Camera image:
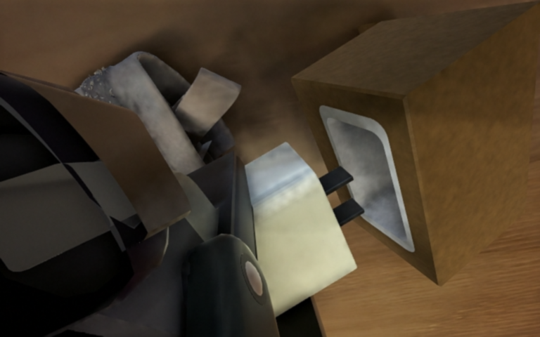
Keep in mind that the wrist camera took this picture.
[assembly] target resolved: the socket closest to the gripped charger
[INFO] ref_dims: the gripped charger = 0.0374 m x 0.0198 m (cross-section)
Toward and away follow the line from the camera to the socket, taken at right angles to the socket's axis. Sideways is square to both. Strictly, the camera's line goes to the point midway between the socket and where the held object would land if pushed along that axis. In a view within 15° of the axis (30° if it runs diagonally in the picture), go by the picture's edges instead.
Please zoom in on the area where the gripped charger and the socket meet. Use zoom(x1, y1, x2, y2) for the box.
zoom(190, 70, 420, 300)
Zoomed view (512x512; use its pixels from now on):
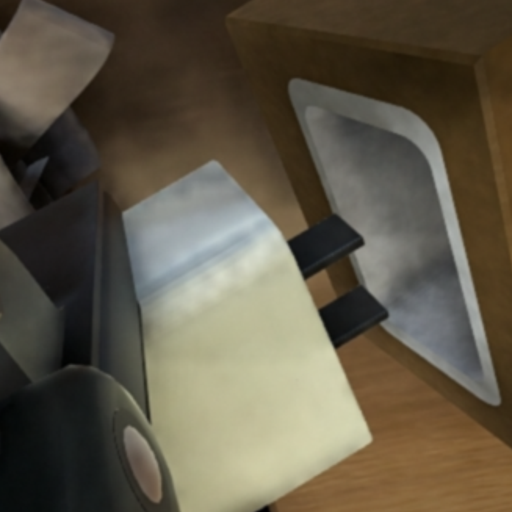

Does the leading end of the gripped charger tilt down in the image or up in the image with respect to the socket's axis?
Down

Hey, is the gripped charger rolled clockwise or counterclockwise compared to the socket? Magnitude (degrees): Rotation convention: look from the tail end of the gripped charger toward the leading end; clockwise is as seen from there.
3° clockwise

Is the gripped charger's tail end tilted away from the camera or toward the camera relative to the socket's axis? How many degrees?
6° away

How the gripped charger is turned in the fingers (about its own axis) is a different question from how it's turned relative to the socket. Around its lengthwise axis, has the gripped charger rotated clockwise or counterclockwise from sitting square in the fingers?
Clockwise

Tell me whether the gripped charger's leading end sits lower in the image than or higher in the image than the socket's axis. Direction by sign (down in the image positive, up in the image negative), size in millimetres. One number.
-0.5

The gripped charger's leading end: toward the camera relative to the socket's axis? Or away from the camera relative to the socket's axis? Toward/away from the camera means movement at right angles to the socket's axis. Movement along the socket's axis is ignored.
Toward

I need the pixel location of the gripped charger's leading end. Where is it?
[363, 265]

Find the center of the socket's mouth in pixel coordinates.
[394, 247]

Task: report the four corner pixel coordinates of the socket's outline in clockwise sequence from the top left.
[298, 101], [424, 142], [488, 390], [376, 312]

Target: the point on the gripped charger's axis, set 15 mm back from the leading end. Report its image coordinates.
[256, 329]

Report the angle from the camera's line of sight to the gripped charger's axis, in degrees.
76

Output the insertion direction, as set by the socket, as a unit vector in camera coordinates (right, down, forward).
[0.81, -0.56, 0.17]

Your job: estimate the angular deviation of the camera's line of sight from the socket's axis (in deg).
66

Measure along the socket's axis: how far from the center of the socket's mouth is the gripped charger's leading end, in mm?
5.5 mm

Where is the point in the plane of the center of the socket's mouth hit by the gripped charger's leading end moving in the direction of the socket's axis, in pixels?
[398, 239]
